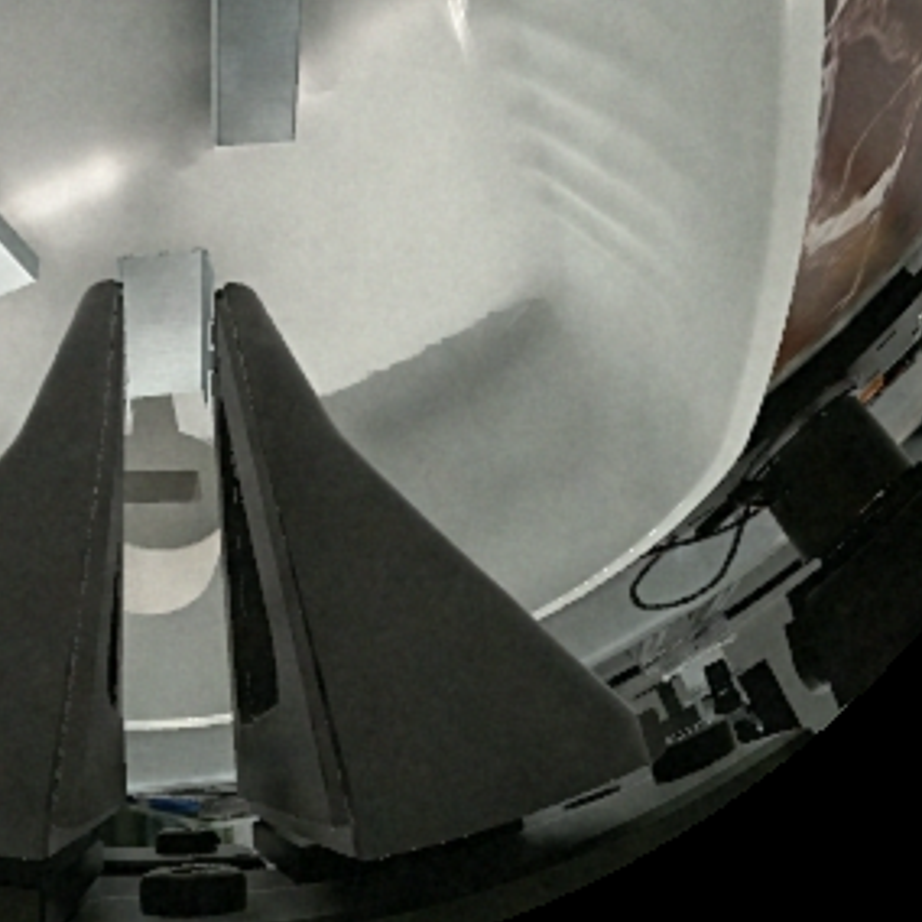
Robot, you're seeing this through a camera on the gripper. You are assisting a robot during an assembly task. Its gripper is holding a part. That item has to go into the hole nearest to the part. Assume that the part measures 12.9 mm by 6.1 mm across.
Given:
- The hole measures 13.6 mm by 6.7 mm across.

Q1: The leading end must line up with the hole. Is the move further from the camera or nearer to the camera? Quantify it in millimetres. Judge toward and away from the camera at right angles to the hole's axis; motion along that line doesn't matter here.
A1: Nearer, 6.5 mm
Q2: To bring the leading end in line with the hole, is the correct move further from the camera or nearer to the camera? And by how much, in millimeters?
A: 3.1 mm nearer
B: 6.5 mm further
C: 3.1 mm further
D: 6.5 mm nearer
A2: D
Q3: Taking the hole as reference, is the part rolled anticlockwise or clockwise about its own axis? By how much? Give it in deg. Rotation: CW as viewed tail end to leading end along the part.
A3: Anticlockwise, 4°
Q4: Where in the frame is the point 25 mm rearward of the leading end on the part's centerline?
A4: (164, 289)
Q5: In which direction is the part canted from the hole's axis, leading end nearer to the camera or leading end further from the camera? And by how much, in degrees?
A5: Nearer, 4°
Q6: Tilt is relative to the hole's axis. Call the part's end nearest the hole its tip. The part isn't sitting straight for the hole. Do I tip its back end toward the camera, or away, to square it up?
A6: Toward
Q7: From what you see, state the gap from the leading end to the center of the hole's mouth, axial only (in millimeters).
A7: 15.8 mm
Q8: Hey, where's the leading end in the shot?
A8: (167, 405)
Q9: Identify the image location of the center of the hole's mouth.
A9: (159, 486)
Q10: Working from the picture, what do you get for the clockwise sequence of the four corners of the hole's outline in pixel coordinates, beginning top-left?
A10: (118, 470), (198, 469), (202, 501), (119, 502)
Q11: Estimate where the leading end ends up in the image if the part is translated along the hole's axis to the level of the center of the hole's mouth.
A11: (160, 456)
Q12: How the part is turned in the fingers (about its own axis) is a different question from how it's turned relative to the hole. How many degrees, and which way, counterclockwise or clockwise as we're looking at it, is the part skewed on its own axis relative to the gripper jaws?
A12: 6 degrees counterclockwise
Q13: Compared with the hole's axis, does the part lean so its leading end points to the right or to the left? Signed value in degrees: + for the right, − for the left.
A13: 6
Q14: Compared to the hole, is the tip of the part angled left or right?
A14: Right.
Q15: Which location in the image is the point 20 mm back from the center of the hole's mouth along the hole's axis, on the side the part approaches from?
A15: (169, 422)
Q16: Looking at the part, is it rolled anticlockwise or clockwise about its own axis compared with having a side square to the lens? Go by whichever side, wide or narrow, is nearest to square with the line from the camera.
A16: Anticlockwise
